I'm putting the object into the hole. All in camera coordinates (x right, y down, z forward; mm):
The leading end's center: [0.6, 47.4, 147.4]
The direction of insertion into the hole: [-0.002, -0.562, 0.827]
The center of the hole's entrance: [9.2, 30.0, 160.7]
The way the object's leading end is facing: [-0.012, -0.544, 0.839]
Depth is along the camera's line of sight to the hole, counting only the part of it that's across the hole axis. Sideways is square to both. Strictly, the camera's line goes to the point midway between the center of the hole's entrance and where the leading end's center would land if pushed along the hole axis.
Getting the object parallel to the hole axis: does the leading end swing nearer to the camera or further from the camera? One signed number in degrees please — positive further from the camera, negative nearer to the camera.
-1
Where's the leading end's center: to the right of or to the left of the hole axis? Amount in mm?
left, 9 mm
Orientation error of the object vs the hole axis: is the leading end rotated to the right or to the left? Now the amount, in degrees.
left, 1°
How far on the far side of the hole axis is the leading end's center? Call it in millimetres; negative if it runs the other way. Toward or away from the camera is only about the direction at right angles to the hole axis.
7
